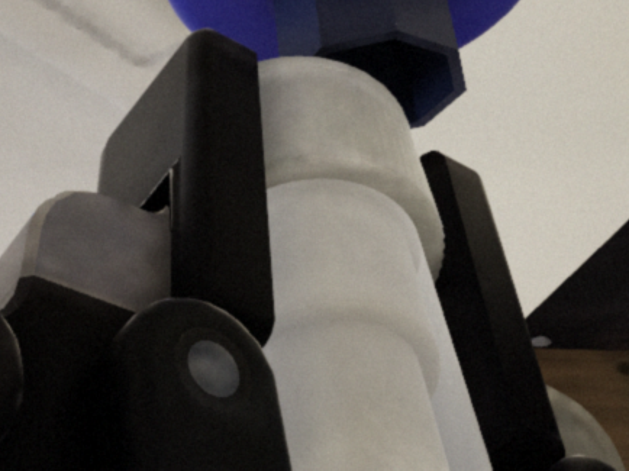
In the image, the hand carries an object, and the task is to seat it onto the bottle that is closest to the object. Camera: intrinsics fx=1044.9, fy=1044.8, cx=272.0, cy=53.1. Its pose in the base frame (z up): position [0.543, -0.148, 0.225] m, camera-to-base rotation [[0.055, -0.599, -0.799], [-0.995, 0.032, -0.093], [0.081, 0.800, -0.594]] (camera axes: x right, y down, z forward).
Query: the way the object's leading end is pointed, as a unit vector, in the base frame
[-0.36, 0.01, -0.93]
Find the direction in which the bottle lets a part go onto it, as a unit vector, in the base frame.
[0.00, 0.00, -1.00]
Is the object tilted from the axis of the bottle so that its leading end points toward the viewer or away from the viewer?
Away
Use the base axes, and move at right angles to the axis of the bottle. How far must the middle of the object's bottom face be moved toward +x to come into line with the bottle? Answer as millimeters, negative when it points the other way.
0.7
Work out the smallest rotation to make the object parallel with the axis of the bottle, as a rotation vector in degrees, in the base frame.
[0, -21, 0]
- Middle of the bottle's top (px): (376, 89)
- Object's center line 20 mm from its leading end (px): (313, 287)
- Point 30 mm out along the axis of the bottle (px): (417, 333)
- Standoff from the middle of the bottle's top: 8.7 mm
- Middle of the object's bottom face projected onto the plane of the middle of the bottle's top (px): (282, 96)
